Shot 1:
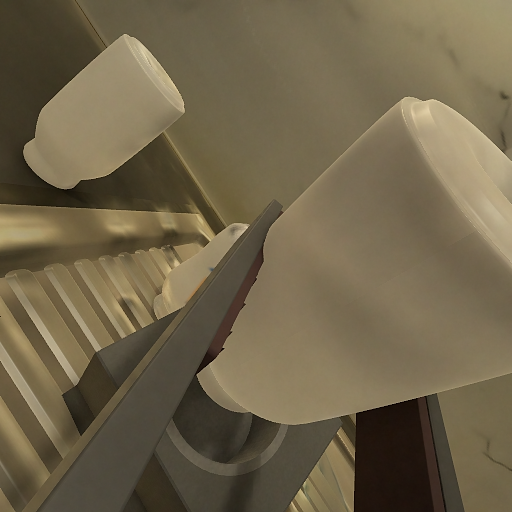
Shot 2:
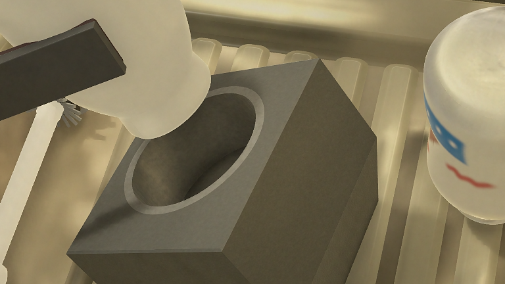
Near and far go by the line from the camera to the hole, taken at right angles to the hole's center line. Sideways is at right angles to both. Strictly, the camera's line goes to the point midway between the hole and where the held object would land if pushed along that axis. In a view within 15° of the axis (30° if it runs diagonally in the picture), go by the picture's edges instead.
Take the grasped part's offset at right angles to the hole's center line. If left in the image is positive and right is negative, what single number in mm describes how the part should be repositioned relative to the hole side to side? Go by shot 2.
+5.1 mm
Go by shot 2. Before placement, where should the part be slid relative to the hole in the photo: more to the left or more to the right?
It should be slid more to the left.
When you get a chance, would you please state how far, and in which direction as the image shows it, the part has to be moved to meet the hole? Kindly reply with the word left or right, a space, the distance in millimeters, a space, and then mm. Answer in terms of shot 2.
left 5.1 mm
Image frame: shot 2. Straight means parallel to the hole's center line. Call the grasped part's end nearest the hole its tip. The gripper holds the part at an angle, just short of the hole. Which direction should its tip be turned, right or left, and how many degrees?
Left, 1.6 degrees
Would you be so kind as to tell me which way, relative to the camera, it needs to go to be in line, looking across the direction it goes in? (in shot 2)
Toward the camera
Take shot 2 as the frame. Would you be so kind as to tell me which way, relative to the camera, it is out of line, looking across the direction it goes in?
Away from the camera
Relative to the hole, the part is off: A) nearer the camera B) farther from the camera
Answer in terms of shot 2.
B
